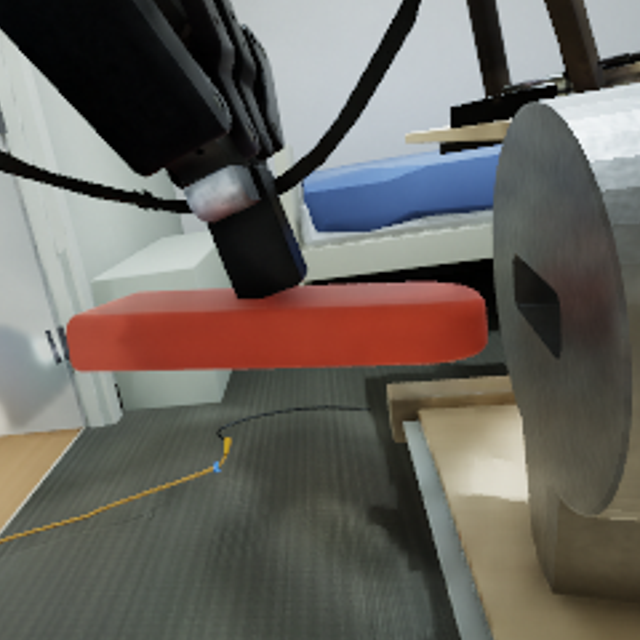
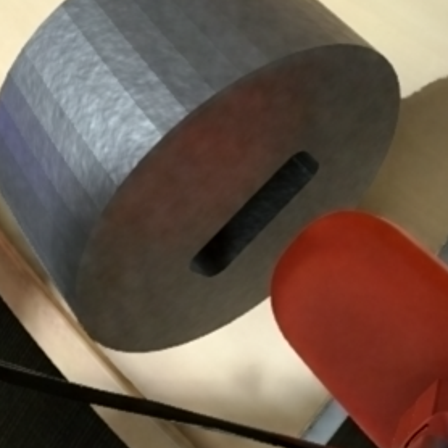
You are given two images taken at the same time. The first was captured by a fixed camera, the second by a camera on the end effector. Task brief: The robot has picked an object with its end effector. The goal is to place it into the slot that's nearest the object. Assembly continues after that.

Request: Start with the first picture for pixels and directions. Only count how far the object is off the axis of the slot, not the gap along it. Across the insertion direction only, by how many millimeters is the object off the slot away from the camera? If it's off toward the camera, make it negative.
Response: -3 mm
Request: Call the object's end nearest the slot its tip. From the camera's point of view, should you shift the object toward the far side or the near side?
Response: The far side
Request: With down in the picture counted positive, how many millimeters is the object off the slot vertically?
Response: 4 mm
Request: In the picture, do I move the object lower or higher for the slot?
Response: Move it higher in the picture.
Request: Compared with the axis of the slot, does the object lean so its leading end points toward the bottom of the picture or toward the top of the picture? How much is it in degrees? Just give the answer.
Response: 1.2 degrees down
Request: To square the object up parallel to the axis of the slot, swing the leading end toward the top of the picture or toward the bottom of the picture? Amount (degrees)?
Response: 1.2 degrees up
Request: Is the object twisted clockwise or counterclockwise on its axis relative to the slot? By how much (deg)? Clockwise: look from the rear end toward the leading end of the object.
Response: 7.8 degrees counterclockwise
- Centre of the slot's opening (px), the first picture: (533, 300)
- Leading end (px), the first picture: (484, 316)
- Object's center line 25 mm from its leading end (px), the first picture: (387, 319)
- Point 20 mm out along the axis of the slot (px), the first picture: (452, 305)
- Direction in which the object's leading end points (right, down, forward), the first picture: [0.95, -0.07, -0.30]
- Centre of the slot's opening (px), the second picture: (255, 216)
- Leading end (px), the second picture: (302, 242)
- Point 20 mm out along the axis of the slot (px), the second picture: (308, 272)
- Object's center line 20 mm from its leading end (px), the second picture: (358, 299)
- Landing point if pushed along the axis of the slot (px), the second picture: (269, 207)
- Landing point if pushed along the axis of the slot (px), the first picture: (538, 313)
